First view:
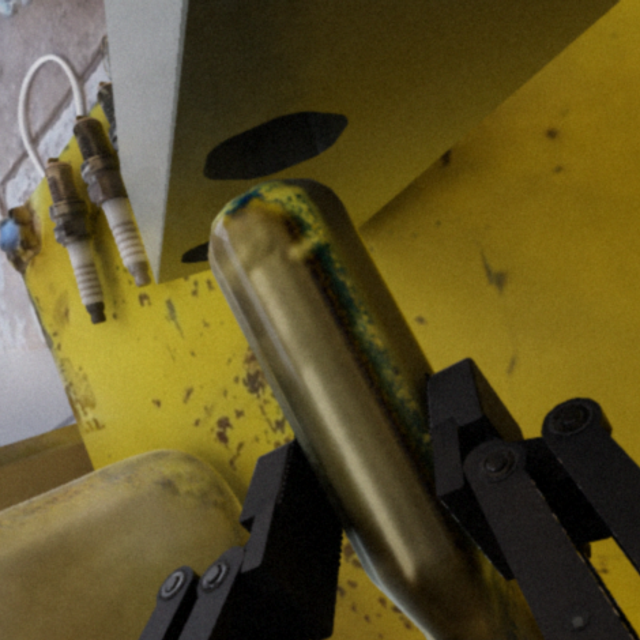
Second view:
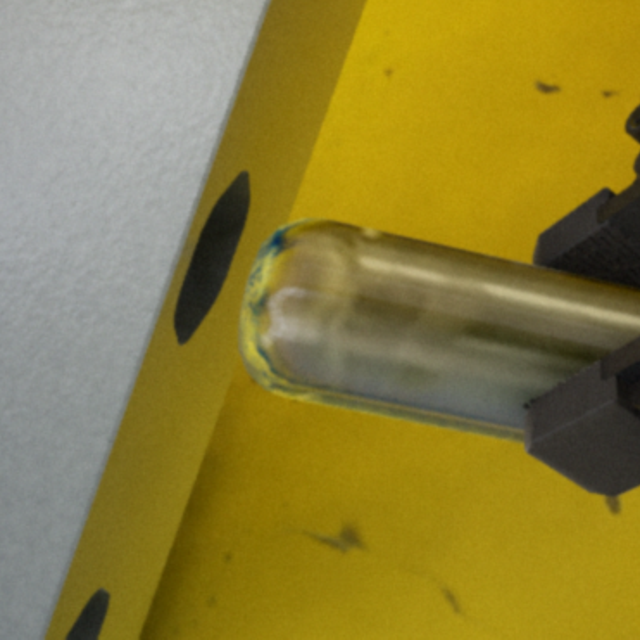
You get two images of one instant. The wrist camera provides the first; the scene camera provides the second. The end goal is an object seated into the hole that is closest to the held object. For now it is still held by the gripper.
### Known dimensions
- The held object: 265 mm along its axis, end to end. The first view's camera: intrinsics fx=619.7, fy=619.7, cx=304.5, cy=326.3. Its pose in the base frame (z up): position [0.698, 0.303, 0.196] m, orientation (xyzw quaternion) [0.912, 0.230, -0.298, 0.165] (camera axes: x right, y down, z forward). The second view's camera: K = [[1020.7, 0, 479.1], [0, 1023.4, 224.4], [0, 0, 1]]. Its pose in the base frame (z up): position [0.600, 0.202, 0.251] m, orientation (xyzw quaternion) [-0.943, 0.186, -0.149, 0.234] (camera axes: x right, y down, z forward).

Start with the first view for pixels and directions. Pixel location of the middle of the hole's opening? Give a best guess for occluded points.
[275, 149]

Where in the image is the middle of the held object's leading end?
[255, 199]

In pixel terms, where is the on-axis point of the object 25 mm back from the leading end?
[315, 313]

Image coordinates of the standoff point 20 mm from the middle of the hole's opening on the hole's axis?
[308, 247]

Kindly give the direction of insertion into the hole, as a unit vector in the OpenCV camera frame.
[-0.32, -0.95, 0.05]

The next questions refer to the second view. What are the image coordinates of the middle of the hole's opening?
[214, 257]

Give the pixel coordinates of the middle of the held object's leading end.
[246, 294]

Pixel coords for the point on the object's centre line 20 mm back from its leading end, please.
[374, 321]

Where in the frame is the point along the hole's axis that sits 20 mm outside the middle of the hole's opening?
[333, 300]

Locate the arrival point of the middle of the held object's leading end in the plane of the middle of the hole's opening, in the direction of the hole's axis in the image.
[198, 277]

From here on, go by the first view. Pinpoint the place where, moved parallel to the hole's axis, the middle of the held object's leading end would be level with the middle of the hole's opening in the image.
[243, 161]

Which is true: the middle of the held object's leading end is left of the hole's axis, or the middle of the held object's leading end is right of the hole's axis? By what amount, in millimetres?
7 mm left

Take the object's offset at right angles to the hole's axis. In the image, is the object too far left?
Yes

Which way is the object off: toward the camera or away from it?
Away from the camera, 1 mm.

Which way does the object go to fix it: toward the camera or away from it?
Toward the camera, 1 mm.

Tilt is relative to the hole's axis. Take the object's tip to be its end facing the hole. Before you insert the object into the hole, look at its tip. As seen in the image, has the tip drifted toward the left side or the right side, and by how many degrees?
The left side, 9 degrees

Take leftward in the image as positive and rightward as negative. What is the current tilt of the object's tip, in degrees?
9°

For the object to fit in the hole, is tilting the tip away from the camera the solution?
No
